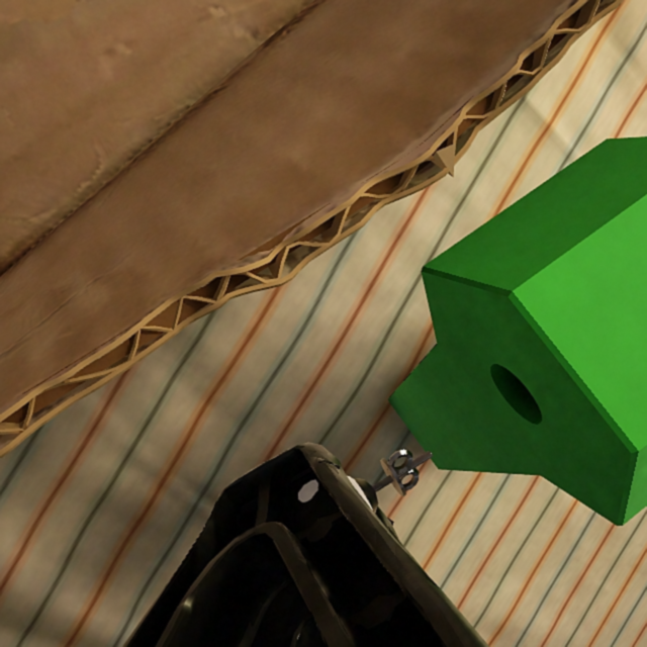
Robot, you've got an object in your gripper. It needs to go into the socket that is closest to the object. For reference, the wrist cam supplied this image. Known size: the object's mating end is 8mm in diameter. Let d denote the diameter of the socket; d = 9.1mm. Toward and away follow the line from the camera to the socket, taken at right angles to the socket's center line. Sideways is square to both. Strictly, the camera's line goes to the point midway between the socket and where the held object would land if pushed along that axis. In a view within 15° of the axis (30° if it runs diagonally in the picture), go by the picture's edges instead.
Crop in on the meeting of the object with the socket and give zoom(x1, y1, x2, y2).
zoom(220, 270, 570, 620)
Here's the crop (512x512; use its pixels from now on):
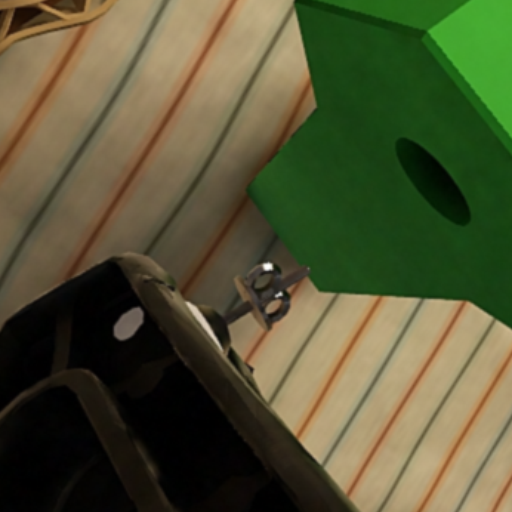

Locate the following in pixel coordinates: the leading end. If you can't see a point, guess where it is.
(309, 267)

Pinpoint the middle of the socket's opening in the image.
(431, 181)

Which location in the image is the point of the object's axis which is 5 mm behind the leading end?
(256, 301)

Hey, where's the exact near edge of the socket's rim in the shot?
(446, 170)

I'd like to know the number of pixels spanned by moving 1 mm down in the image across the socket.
12.3

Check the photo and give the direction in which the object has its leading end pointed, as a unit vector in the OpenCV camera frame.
[0.86, -0.49, 0.17]

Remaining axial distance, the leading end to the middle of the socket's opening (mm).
13.5 mm

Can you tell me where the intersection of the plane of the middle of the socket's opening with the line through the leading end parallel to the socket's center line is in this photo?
(441, 168)

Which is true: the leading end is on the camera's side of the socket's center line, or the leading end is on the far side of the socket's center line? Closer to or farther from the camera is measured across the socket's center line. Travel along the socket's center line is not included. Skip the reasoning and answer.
Camera's side

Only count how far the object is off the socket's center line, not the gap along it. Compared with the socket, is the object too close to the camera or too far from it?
Too close

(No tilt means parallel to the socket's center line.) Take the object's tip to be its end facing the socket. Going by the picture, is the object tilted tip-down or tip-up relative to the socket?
tip-down

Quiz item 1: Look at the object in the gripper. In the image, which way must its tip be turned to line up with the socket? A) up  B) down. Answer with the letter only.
A
